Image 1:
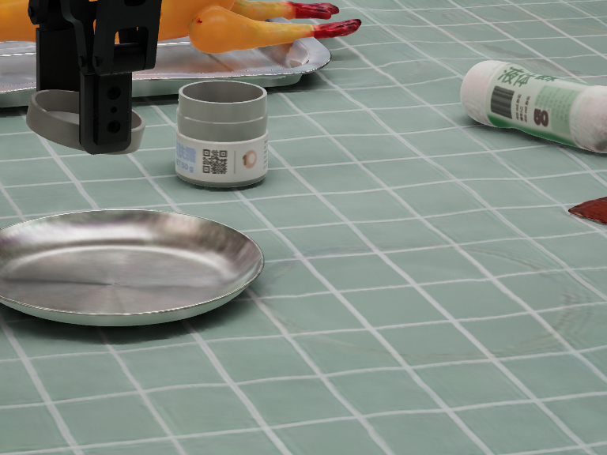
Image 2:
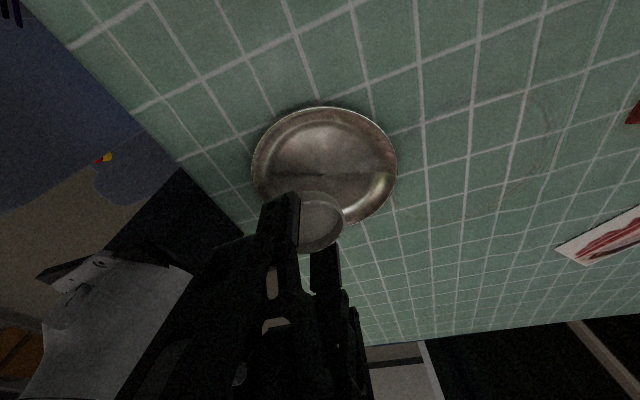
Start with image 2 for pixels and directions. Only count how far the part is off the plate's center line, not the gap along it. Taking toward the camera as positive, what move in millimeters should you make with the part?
-7.3 mm
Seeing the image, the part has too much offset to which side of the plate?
The left
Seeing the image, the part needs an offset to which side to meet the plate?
The right
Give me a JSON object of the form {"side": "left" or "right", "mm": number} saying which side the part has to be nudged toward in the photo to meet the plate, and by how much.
{"side": "right", "mm": 14.0}
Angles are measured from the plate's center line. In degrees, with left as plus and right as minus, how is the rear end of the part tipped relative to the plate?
-13°
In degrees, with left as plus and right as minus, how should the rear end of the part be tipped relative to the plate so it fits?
+13°
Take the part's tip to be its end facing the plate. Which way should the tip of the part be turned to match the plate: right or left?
Right
